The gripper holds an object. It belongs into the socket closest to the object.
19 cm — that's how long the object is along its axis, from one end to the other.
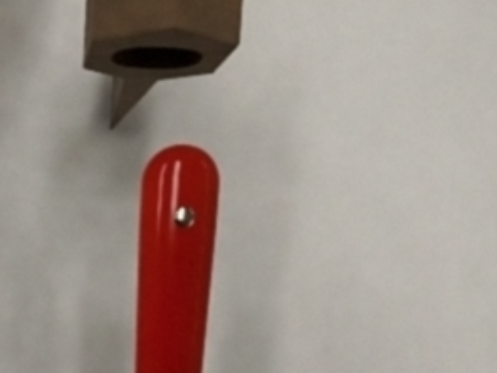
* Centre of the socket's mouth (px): (156, 58)
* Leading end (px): (182, 144)
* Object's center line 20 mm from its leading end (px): (176, 233)
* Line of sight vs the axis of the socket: 71 deg
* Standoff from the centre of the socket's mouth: 21.0 mm
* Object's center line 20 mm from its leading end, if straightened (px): (177, 233)

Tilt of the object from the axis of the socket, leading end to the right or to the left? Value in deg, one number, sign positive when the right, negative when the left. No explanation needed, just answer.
0

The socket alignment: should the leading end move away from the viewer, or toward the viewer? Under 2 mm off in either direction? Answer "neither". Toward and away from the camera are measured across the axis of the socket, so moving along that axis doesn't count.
Away

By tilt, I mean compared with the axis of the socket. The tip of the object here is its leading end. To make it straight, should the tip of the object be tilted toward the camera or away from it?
The tip should be tilted 4° away from the camera.

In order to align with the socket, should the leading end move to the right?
No
